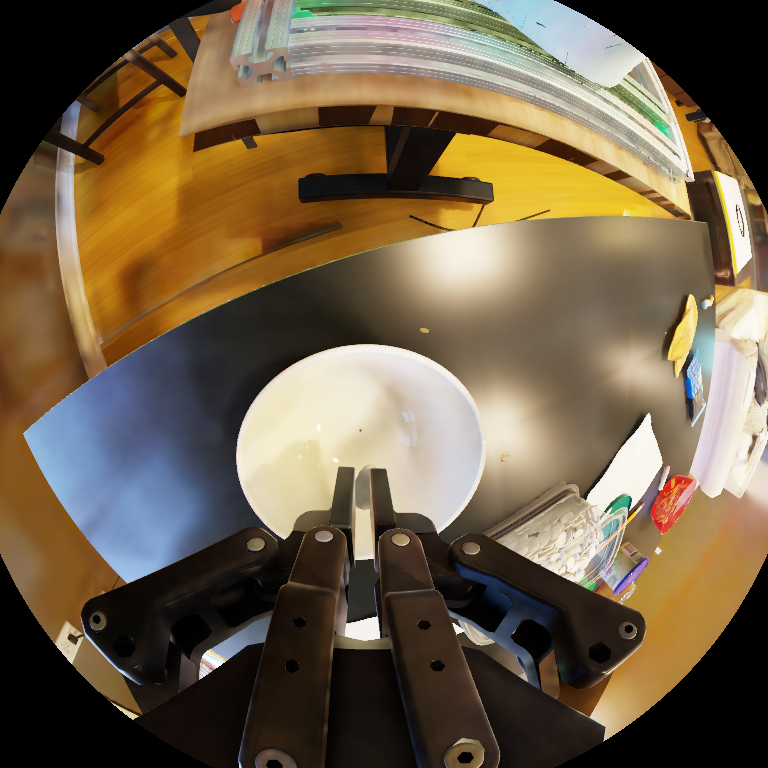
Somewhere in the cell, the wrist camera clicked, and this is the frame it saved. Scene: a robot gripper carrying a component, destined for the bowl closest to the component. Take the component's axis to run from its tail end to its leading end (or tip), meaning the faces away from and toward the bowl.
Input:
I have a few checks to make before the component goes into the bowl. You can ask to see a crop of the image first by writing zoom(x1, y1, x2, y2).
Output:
zoom(90, 220, 500, 630)
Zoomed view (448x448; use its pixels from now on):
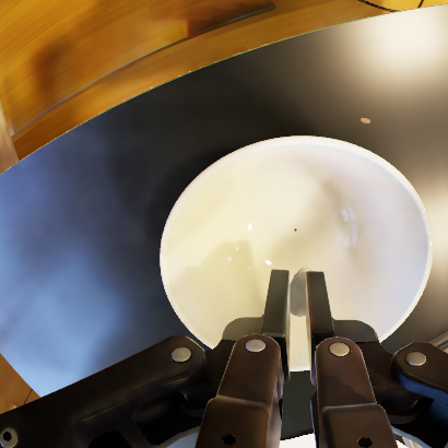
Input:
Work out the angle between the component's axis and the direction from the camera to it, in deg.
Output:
21.7
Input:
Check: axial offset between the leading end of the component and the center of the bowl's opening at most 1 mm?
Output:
no
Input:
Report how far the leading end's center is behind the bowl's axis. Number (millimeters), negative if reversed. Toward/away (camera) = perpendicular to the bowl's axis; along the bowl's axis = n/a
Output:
0.5
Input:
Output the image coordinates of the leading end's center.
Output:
(302, 291)
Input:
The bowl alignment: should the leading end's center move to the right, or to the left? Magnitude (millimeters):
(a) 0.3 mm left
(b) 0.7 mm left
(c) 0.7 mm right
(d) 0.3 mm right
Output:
c
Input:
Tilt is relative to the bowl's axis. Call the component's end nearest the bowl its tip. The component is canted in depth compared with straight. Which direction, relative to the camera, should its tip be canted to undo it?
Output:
Toward the camera
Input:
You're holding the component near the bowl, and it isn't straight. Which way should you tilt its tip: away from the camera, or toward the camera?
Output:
toward
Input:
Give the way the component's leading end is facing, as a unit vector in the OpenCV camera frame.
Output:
[-0.15, -0.01, 0.99]
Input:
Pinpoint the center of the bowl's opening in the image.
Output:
(301, 281)
